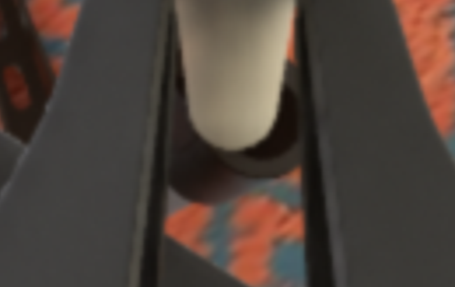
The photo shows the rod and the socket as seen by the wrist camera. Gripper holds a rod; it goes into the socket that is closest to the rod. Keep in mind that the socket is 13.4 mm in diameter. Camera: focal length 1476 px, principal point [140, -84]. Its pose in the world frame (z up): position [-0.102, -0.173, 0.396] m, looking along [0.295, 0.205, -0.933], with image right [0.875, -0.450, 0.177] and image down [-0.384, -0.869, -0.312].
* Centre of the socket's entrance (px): [260, 116]
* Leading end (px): [232, 105]
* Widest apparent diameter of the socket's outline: 88 px
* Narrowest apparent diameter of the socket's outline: 81 px
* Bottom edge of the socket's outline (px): [261, 160]
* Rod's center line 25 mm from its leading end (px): [233, 70]
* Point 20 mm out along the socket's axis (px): [295, 91]
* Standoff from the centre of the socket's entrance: 0.005 m
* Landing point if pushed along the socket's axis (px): [225, 112]
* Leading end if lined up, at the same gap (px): [268, 110]

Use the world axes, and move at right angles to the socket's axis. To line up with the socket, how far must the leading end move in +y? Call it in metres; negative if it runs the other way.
-0.003

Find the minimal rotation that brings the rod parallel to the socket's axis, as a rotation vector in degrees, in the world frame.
[6, 12, 0]

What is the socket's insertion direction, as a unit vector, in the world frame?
[0.00, 0.00, -1.00]

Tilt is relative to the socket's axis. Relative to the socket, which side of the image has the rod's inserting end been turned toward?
Right

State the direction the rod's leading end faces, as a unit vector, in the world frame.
[0.21, -0.11, -0.97]

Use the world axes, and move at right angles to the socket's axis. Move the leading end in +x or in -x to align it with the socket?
+x
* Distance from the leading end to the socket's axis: 0.006 m
